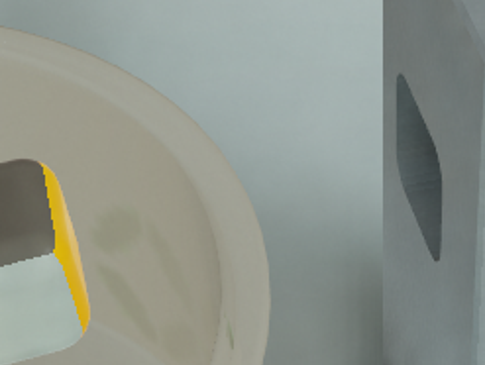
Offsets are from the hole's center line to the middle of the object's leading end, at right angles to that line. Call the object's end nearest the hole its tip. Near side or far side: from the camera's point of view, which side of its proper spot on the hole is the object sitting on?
Near side
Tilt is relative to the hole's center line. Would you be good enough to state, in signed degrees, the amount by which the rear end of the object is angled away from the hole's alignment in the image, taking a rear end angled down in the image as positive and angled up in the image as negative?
+3°
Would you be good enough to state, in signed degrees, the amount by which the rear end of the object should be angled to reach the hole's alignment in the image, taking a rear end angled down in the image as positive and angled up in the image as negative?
-3°
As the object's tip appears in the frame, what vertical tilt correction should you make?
Tip tilted down
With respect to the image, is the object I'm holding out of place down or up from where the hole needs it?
down
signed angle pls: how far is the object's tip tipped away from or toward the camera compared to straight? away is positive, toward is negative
-4°
